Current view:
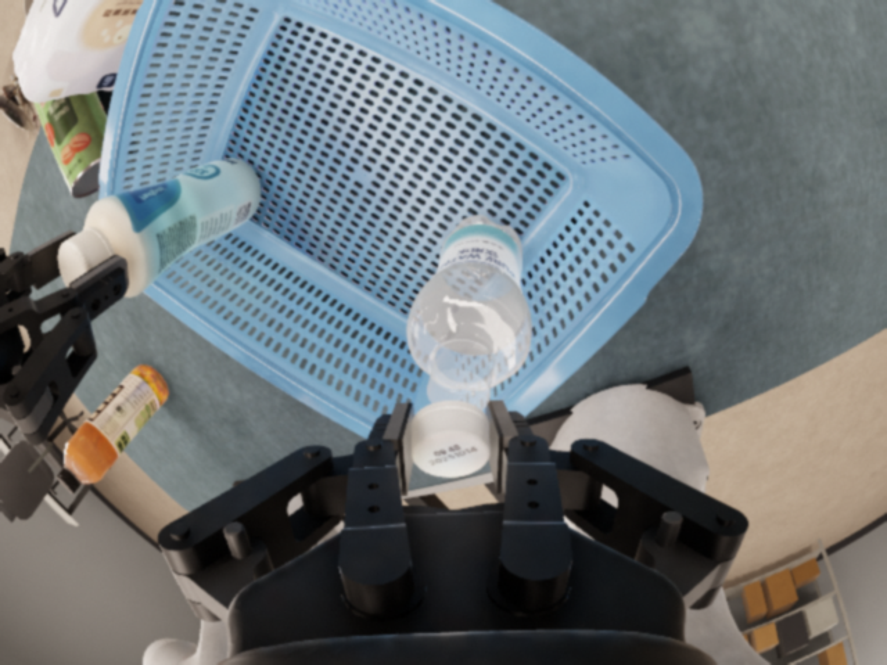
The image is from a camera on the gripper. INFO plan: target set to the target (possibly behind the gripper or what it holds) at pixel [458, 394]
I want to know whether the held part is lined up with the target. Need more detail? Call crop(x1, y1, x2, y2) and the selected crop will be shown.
crop(350, 320, 510, 480)
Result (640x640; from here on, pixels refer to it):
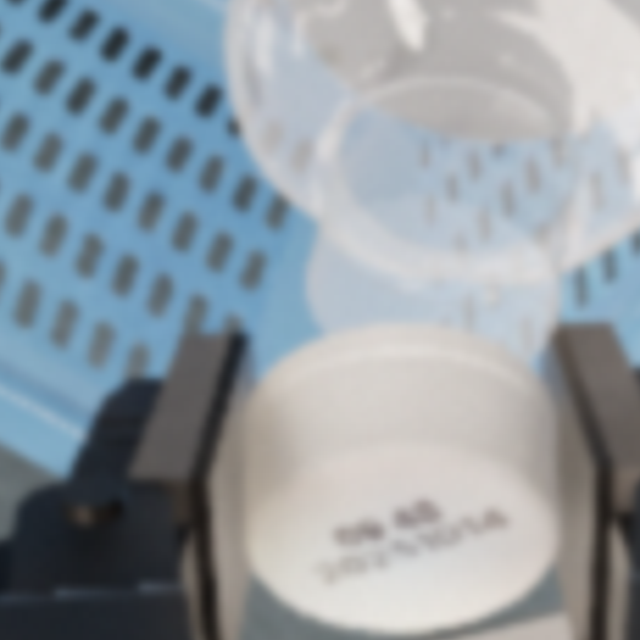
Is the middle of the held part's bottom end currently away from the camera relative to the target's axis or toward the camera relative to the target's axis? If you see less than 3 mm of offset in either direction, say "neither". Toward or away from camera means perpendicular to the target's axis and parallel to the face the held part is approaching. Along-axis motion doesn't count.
away
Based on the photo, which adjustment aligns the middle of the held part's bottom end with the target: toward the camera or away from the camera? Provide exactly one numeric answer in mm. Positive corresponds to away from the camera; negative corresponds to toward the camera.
-10.6
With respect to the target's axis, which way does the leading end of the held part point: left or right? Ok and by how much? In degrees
left, 10°
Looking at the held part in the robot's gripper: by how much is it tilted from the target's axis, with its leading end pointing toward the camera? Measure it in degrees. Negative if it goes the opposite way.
2
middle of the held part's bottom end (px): (398, 429)
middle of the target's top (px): (432, 297)
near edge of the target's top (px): (450, 197)
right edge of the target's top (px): (559, 320)
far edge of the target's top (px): (415, 387)
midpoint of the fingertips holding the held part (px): (399, 441)
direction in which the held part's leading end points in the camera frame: [-0.02, -0.58, 0.81]
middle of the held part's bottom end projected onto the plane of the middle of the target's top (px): (409, 372)
